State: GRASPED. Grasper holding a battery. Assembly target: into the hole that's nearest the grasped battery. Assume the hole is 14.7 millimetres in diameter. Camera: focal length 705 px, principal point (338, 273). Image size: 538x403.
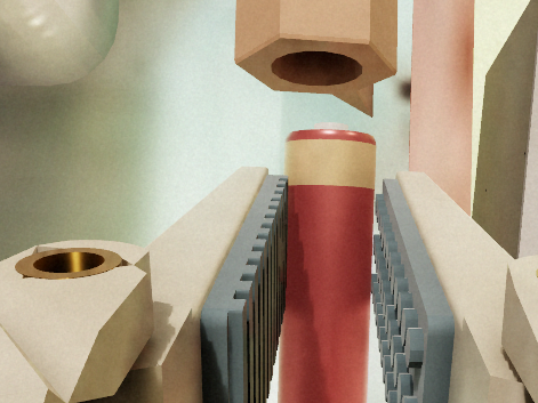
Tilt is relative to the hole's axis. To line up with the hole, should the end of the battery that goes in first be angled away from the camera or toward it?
away

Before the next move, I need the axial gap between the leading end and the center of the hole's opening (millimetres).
11 mm

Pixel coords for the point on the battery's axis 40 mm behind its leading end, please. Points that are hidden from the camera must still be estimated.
(322, 385)

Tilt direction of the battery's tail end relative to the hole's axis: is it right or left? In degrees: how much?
Left, 1 degree

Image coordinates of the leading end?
(331, 125)

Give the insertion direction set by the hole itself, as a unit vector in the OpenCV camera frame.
[0.02, -1.00, 0.09]

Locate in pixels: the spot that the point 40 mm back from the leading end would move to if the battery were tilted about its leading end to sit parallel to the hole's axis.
(326, 390)

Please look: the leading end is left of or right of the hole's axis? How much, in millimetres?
Right, 2 mm

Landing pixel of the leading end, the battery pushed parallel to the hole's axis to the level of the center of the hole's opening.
(332, 56)

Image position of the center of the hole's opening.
(316, 69)

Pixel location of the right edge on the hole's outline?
(363, 70)

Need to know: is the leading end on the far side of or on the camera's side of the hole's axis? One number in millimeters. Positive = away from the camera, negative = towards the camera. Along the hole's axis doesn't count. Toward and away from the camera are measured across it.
-5
